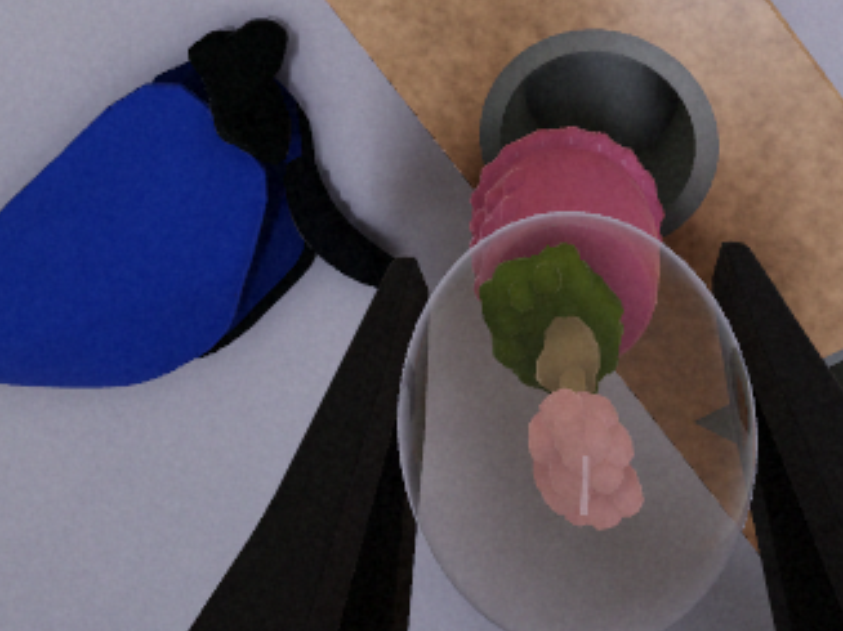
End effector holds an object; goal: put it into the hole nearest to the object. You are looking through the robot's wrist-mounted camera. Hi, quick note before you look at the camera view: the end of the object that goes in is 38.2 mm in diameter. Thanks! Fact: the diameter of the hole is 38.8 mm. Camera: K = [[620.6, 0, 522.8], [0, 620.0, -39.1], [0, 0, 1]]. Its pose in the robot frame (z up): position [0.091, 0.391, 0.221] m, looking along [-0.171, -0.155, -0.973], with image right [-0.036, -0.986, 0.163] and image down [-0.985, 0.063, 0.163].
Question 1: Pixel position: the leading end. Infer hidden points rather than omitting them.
[565, 211]
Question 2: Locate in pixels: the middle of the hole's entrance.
[595, 143]
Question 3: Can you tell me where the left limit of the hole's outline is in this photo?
[500, 129]
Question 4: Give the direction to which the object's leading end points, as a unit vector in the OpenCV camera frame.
[0.04, -0.17, 0.99]
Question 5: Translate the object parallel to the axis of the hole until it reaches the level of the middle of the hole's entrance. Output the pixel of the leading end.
[567, 200]
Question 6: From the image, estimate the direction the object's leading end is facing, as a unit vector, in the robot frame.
[-0.01, -0.21, -0.98]
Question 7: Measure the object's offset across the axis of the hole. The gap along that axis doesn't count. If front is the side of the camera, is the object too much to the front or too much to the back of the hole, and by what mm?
Too much to the back, 13 mm.
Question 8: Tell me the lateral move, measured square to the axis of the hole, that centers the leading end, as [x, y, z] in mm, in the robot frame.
[12.7, -5.7, 1.9]
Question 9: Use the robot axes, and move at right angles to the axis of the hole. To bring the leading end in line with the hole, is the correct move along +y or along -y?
-y
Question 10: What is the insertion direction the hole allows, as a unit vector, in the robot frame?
[0.00, -0.31, -0.95]
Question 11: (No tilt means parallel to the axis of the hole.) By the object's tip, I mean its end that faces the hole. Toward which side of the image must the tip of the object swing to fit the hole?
Right
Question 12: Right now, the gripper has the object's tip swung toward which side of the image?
Left
